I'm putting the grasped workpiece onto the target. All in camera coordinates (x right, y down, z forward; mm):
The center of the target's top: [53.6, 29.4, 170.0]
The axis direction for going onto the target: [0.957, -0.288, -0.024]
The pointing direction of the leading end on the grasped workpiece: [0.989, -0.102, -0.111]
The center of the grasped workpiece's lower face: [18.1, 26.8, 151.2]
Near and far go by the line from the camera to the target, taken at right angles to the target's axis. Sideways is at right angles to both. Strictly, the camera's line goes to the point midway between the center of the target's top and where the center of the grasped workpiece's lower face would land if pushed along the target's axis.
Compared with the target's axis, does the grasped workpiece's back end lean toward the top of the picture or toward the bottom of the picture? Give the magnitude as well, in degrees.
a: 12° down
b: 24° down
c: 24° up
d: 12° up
d
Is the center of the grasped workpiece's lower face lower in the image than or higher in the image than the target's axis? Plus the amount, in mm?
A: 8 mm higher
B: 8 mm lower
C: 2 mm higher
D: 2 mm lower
A
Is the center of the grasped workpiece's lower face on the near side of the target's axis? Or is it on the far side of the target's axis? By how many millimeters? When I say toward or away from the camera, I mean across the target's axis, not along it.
22 mm to the near side
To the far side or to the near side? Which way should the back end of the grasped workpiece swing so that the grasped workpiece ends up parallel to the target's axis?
Near side
